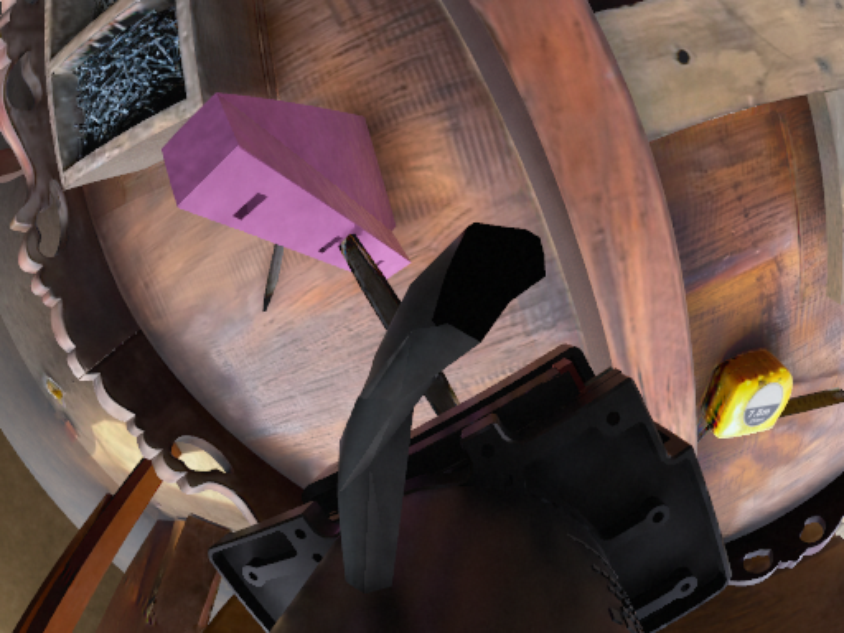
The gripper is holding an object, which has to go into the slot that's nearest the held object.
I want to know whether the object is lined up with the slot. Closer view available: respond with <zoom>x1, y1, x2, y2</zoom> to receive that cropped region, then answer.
<zoom>240, 190, 410, 360</zoom>
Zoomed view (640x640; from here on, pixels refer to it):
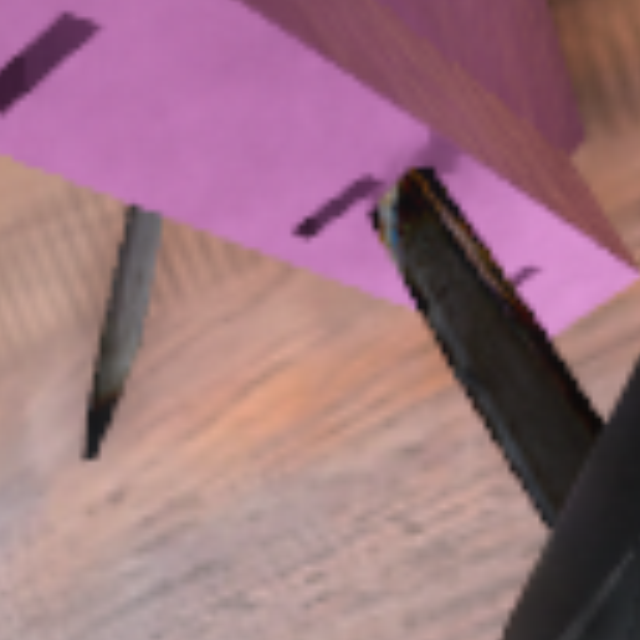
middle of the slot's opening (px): [337, 206]
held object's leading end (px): [398, 190]
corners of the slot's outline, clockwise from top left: [288, 232], [367, 172], [385, 182], [308, 240]
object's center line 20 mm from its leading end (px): [482, 332]
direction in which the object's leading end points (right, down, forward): [-0.52, -0.84, 0.16]
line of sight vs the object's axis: 65°
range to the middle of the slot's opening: 16.7 cm
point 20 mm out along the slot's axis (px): [418, 350]
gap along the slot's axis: 1 mm
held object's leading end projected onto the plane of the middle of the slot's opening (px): [393, 181]
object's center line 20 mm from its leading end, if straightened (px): [482, 332]

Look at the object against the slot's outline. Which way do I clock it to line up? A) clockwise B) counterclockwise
A

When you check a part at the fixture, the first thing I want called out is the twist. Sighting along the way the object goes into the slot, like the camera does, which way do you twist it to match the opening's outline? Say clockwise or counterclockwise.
clockwise

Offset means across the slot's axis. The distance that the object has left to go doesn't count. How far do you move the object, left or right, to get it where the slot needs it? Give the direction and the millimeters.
7 mm left

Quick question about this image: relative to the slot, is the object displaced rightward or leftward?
It's displaced rightward.

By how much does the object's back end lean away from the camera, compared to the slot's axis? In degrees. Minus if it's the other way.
0
